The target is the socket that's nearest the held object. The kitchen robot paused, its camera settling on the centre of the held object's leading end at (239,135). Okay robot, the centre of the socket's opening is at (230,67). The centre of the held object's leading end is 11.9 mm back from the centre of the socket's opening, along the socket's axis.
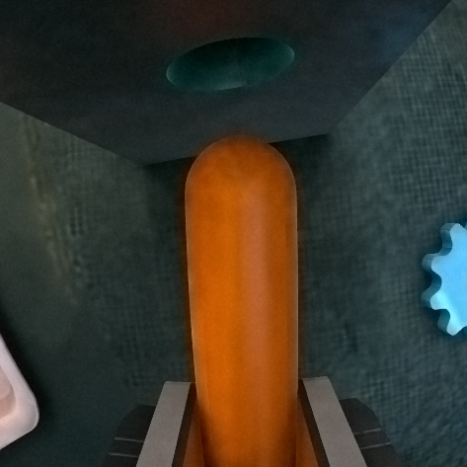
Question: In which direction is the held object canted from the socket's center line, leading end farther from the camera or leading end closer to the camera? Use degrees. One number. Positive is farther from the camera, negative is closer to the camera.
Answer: -4
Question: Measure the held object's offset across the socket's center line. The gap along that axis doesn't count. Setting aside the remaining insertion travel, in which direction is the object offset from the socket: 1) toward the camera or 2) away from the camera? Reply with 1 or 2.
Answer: 2
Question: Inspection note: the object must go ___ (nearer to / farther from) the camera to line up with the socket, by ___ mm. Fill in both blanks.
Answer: Nearer to, 1.6 mm
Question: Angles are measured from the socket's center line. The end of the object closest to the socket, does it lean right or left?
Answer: It leans right.
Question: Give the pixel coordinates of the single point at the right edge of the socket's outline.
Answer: (294,57)
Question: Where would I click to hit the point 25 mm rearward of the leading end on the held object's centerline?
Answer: (242,281)
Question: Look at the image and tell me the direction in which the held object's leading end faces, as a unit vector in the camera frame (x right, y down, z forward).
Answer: [-0.02, -1.00, 0.01]
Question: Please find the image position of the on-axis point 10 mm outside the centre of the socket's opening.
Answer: (240,122)
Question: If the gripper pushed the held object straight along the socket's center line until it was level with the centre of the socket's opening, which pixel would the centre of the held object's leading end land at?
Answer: (228,71)
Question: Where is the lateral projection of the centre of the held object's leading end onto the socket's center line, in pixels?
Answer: (241,133)
